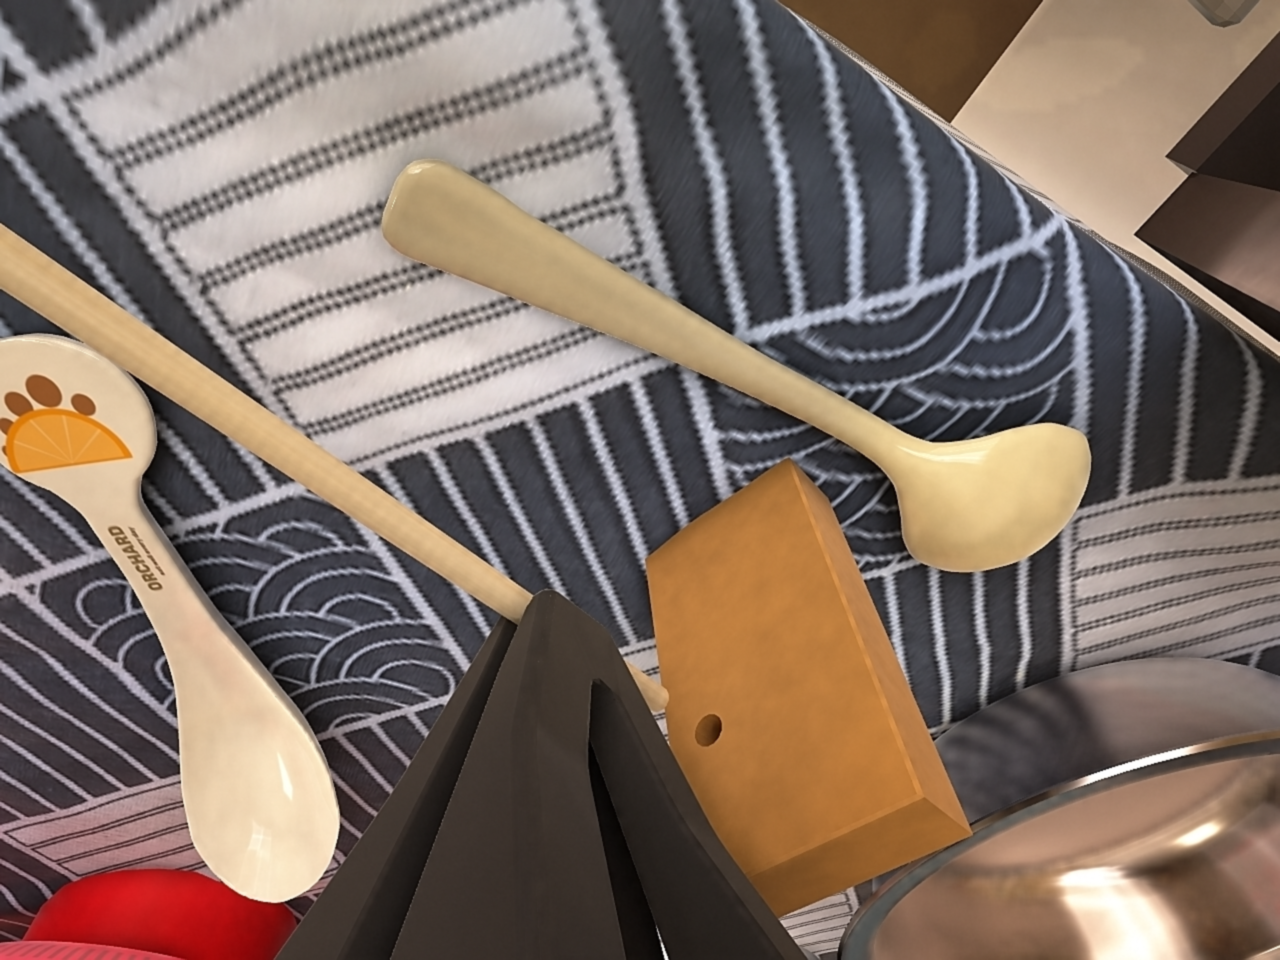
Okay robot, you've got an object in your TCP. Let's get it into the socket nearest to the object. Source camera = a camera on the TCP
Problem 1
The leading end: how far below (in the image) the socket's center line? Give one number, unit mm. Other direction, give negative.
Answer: 0.4
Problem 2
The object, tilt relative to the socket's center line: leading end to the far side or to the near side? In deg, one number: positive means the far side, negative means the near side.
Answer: 5
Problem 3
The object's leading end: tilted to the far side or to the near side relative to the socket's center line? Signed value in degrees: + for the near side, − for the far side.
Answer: -5
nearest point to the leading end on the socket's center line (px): [655, 694]
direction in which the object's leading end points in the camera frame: [0.59, 0.56, 0.58]
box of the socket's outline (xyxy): [694, 714, 721, 746]
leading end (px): [660, 701]
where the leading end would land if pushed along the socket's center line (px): [713, 736]
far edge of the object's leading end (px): [652, 695]
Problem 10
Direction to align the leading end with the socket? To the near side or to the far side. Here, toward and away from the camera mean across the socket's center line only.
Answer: far side
